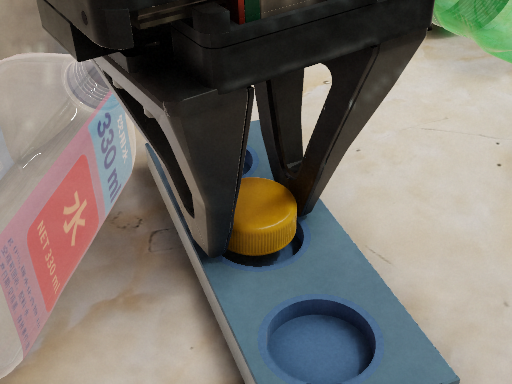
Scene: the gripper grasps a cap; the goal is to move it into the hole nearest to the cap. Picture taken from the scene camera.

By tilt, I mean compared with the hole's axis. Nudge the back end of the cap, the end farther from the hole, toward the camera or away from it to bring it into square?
Away from it

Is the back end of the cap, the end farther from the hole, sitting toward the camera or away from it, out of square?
Toward the camera

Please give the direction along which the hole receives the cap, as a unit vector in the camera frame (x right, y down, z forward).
[0.02, 0.80, 0.59]

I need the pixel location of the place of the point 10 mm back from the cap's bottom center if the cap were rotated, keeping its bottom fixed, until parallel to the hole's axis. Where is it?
[252, 203]

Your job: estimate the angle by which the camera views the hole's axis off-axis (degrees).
50

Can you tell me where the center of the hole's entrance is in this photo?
[258, 235]

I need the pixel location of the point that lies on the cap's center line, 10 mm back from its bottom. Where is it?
[254, 203]

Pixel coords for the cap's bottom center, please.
[253, 225]

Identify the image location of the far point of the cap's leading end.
[253, 198]

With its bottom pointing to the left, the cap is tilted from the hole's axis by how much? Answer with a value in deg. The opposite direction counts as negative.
3

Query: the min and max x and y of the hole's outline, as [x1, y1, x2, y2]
[212, 207, 303, 266]

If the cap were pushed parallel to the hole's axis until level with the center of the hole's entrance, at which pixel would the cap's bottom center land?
[253, 228]

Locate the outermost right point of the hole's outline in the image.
[303, 234]

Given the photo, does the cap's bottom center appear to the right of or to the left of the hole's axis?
left

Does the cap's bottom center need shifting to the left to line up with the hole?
no

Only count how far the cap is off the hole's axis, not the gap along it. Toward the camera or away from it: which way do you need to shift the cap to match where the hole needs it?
Toward

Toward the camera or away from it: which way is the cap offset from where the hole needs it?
Away

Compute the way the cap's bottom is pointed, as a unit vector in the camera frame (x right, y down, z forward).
[-0.03, 0.77, 0.63]
